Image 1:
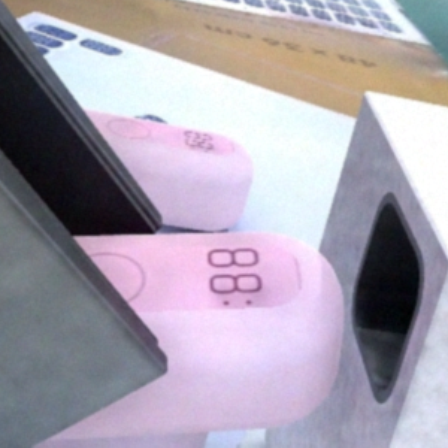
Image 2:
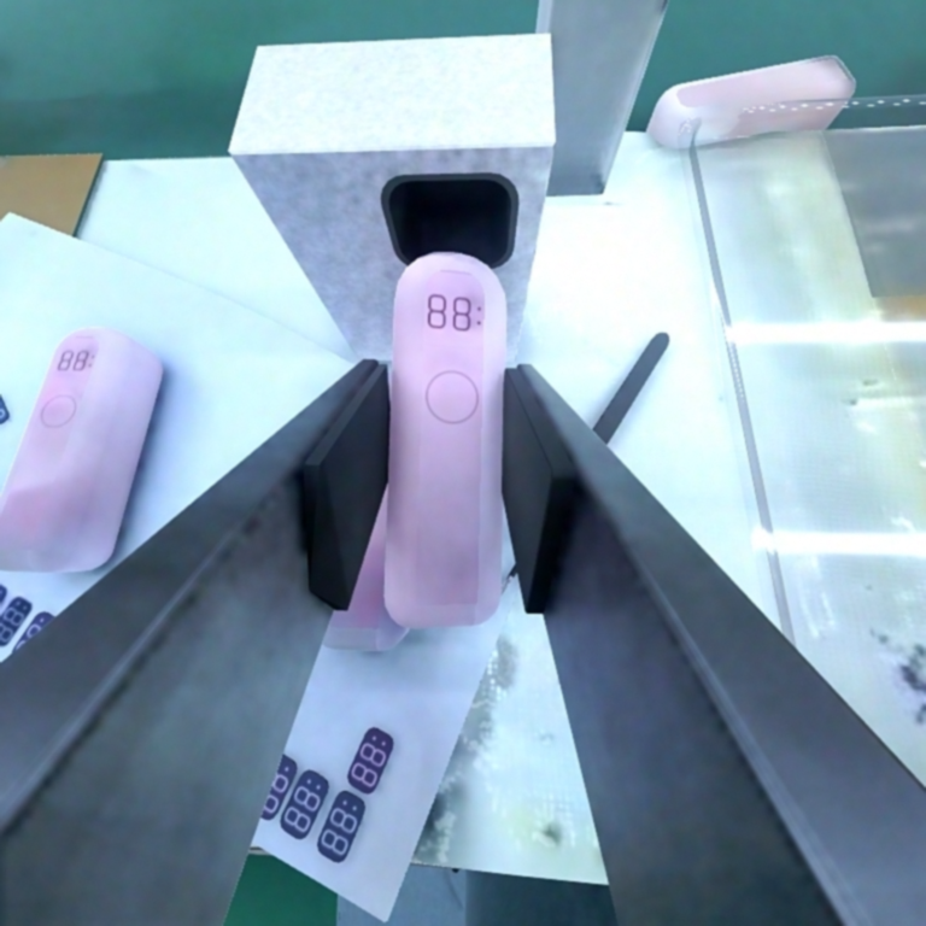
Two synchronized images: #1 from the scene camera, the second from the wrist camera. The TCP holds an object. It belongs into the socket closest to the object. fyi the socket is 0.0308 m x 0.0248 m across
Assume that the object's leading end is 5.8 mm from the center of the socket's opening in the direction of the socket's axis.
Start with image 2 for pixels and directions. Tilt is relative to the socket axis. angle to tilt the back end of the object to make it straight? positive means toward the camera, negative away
+12°

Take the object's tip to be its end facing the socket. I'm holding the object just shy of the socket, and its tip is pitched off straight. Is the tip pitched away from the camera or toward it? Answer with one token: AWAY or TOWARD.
TOWARD

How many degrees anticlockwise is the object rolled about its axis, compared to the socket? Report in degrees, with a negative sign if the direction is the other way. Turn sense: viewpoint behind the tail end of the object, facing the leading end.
-13

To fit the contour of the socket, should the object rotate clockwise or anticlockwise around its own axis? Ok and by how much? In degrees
13 degrees anticlockwise

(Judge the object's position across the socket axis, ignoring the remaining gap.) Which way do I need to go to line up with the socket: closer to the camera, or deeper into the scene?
Closer to the camera.

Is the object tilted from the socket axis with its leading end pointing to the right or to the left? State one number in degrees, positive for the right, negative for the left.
-1

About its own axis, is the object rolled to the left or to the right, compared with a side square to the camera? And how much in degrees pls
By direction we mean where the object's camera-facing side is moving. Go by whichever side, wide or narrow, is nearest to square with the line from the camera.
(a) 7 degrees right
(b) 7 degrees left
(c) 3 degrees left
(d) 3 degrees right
a

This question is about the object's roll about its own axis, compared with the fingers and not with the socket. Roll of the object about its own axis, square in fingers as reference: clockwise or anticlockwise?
Clockwise
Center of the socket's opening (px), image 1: (384, 293)
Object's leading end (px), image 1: (339, 324)
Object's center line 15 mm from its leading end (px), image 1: (252, 327)
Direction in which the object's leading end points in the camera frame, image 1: [0.99, -0.01, 0.16]
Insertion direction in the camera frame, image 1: [0.95, 0.19, 0.23]
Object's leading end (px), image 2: (450, 269)
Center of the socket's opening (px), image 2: (451, 228)
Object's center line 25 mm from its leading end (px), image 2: (447, 355)
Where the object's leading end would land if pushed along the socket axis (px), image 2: (451, 252)
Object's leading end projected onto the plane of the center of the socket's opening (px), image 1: (371, 329)
